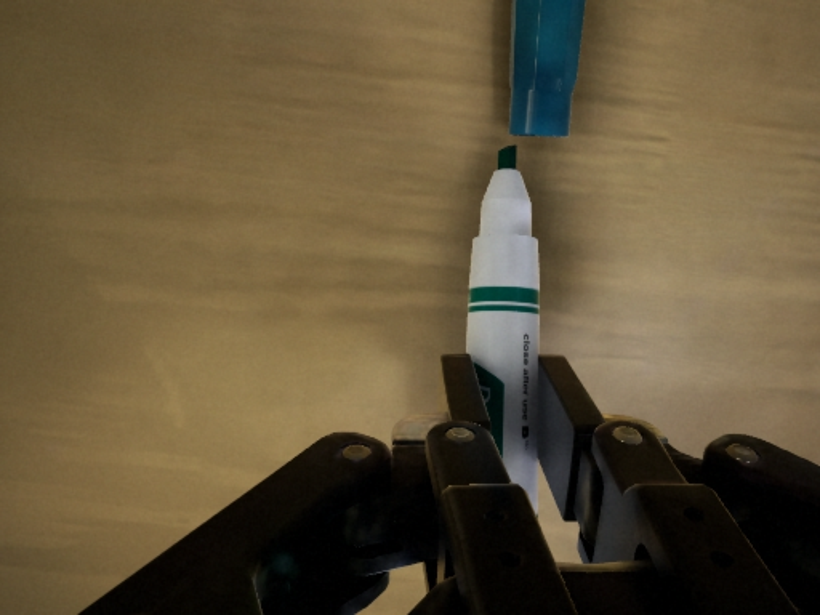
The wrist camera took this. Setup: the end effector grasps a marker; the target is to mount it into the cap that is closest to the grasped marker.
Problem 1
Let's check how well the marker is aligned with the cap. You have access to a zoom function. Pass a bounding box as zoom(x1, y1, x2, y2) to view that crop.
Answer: zoom(400, 60, 590, 250)
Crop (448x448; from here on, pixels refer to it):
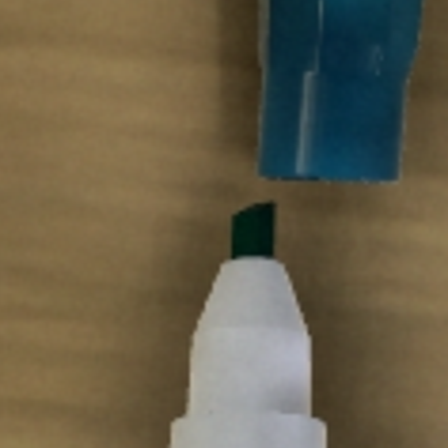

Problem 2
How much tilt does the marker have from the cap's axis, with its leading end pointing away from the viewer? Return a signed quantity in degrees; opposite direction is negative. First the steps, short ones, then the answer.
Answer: If it were straight, the marker would be seen about 90° from end-on
It's seen about 71° from end-on
Its tail end leans 90 - 71 = 19° toward the viewer, so its leading end points away from the viewer
=> 19

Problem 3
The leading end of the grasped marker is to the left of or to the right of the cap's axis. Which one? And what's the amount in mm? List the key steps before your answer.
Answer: Leading end at (258, 198), cap at (327, 180)
Gap along the axis ≈ 2.1 mm
Pushed straight in, it lands at (259, 178)
Its miss has a component of 68.1 px to the left
Scale that way ≈ 9.76 px/mm
Offset = 68.1 / 9.76 = 7.0 mm
=> left, 7.0 mm

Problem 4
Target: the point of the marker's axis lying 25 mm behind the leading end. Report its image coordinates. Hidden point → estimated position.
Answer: (252, 432)

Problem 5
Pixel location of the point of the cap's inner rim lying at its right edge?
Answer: (391, 182)

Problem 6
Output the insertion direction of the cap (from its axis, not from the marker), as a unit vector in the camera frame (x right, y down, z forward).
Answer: [0.03, -0.97, -0.22]
